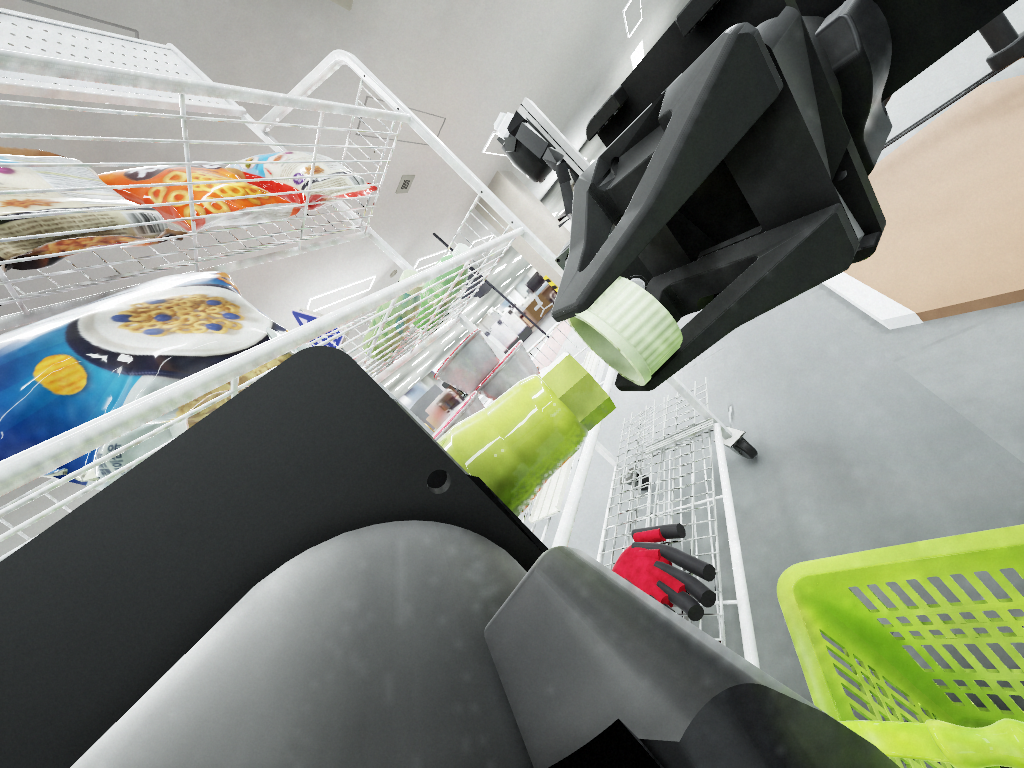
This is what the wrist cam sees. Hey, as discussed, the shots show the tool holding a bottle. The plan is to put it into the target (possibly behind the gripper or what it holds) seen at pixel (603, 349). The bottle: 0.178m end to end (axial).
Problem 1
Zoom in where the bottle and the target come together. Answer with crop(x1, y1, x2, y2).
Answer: crop(450, 270, 760, 580)
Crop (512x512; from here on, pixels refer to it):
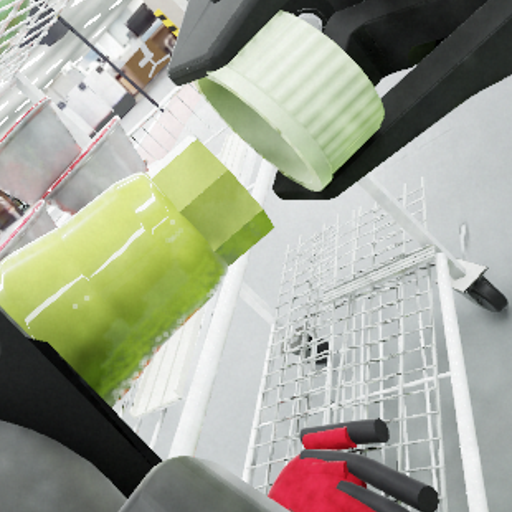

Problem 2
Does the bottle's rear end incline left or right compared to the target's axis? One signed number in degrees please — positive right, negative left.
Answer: -4

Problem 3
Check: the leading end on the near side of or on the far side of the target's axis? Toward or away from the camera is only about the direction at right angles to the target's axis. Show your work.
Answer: Leading end at (230, 179), target at (253, 130)
Gap along the axis ≈ 8.2 mm
Pushed straight in, it lands at (257, 152)
Its miss has a component of 13.0 px to the far side
Scale that way ≈ 0.87 px/mm
Offset = 13.0 / 0.87 = 14.9 mm
Answer: Far side

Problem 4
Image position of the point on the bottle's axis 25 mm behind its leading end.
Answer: (143, 256)

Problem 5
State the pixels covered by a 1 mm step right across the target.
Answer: 5.4

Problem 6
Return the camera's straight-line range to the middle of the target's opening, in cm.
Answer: 10.3 cm

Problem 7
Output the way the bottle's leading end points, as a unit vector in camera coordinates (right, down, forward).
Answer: [0.74, -0.67, -0.10]

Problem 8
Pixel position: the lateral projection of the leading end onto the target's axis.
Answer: (222, 162)
